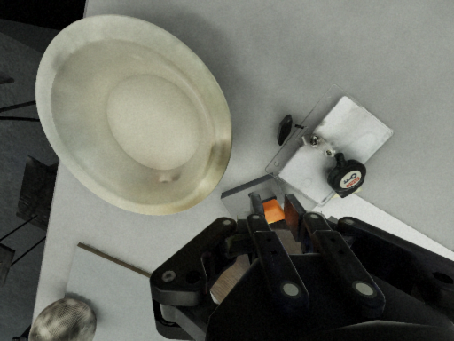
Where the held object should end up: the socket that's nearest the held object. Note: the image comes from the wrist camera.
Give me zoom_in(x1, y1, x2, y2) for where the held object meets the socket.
zoom_in(230, 160, 330, 260)
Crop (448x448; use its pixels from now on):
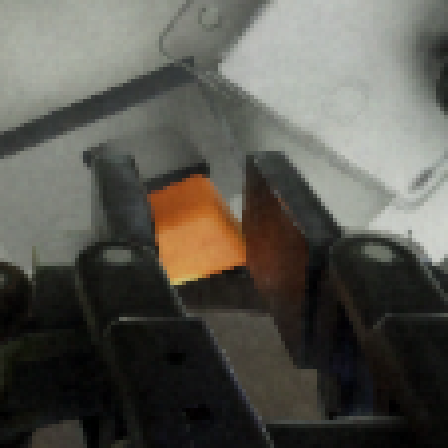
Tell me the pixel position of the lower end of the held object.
(175, 215)
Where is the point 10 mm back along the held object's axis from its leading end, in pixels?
(180, 247)
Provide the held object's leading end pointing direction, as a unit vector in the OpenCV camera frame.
[0.09, -0.45, 0.89]
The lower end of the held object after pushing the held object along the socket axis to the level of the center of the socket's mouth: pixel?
(169, 160)
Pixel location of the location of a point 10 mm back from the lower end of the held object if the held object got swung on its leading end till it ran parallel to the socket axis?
(178, 247)
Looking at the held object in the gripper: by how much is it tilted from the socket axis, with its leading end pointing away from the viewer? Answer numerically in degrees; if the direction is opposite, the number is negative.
-1
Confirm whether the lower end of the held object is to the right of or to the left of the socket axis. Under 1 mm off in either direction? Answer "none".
right
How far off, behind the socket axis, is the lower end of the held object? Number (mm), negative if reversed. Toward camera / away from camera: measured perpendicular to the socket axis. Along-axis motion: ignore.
-1
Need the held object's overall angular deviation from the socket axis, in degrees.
2
